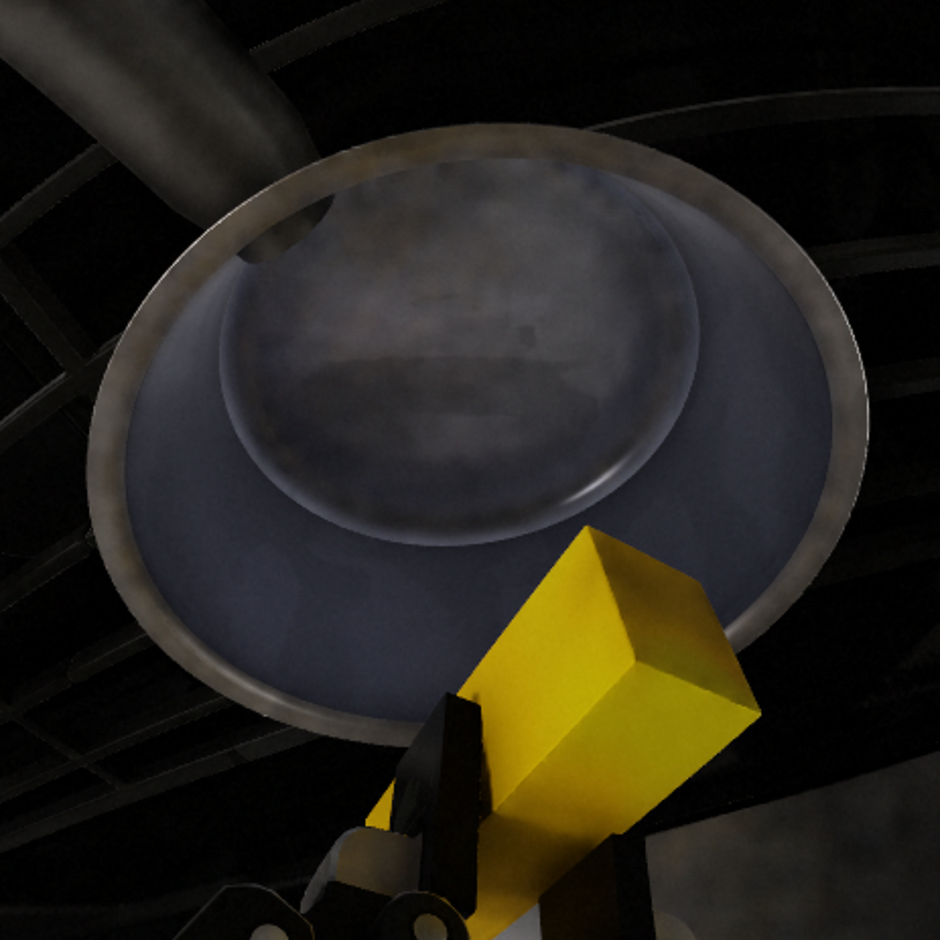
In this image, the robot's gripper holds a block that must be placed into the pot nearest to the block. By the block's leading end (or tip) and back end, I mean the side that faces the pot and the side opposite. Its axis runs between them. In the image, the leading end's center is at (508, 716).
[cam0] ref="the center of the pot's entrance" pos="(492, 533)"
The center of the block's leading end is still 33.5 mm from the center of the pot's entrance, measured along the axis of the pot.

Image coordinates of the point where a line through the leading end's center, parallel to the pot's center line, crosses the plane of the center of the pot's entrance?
(486, 585)

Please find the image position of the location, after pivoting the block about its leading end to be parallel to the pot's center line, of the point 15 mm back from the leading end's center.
(520, 788)

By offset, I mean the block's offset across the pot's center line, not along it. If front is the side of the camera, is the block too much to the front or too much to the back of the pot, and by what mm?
Too much to the back, 14 mm.

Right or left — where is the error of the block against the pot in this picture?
Left

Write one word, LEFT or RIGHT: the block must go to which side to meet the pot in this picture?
RIGHT

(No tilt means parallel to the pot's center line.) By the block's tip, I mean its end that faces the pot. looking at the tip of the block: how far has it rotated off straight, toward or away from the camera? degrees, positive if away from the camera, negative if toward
+7.3°

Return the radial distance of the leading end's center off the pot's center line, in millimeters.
15
